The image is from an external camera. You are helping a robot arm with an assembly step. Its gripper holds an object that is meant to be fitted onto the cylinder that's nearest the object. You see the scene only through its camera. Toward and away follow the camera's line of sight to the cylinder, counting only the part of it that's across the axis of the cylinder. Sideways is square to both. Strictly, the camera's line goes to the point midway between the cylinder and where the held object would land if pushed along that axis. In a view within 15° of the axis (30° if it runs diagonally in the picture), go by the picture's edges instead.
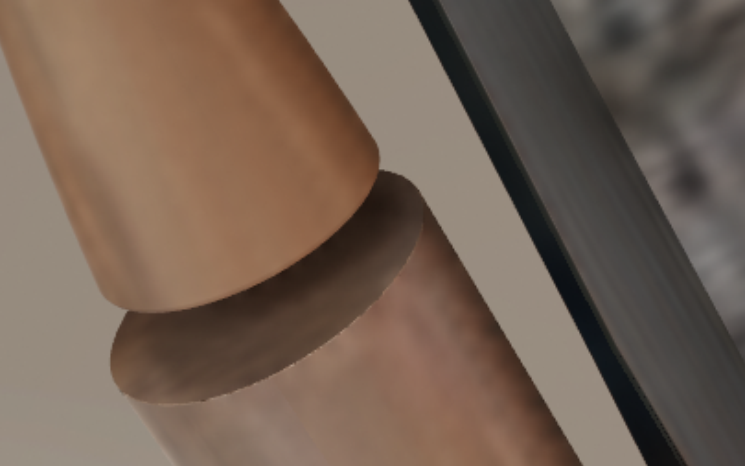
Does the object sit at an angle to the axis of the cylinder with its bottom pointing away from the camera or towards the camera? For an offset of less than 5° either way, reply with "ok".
ok

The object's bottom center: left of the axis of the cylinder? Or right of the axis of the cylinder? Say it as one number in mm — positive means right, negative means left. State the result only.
1.1

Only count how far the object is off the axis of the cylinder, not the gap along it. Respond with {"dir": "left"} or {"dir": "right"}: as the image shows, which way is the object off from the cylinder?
{"dir": "right"}

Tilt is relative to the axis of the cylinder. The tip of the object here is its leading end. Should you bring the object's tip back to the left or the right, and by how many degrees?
The right, 3.9°

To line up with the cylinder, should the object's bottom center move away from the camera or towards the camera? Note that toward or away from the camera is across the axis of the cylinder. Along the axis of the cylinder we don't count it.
Away

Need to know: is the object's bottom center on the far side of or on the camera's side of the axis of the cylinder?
Camera's side
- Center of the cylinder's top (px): [264, 282]
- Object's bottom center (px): [239, 219]
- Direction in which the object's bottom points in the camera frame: [0.38, 0.74, 0.55]
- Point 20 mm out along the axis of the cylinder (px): [133, 81]
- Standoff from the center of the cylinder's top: 6.8 mm
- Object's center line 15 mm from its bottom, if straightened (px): [139, 64]
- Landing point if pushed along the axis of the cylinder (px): [282, 286]
